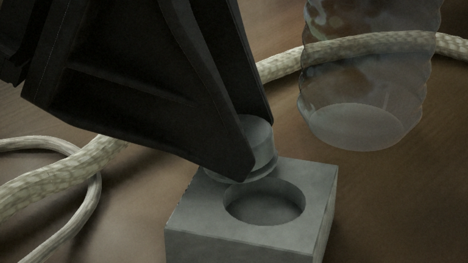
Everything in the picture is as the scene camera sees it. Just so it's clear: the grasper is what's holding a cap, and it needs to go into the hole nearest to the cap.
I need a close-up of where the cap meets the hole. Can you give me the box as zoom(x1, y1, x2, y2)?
zoom(120, 53, 330, 263)
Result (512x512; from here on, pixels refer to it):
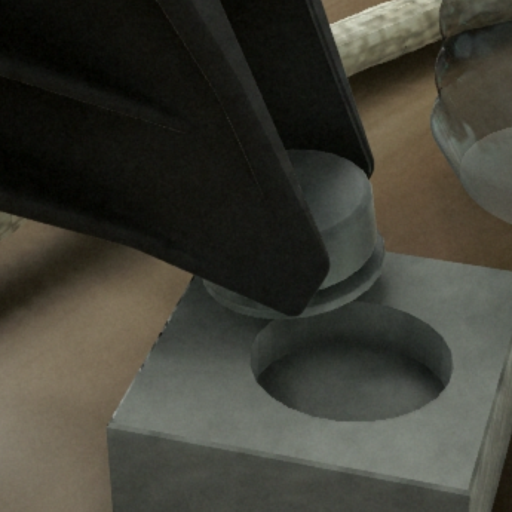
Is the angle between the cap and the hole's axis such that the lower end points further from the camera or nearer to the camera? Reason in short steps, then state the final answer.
If it were straight, the cap would be seen about 55° from end-on
It's seen about 53° from end-on
Its rear end leans 55 - 53 = 2° nearer to the camera, so its lower end points further from the camera
Answer: further
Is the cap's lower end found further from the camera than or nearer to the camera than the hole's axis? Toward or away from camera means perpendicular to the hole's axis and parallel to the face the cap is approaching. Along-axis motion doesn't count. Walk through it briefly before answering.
Lower end at (293, 263), hole at (351, 358)
Gap along the axis ≈ 2.6 mm
Pushed straight in, it lands at (293, 276)
Its miss has a component of 81.7 px further from the camera
Scale that way ≈ 3.68 px/mm
Offset = 81.7 / 3.68 = 22.2 mm
Answer: further
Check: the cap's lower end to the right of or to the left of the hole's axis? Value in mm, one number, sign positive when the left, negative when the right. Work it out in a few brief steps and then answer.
Lower end at (293, 263), hole at (351, 358)
Gap along the axis ≈ 2.6 mm
Pushed straight in, it lands at (293, 276)
Its miss has a component of 58.2 px to the left
Scale that way ≈ 6.17 px/mm
Offset = 58.2 / 6.17 = 9.4 mm
Answer: 9.4
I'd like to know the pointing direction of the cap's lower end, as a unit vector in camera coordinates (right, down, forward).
[0.14, 0.81, 0.56]
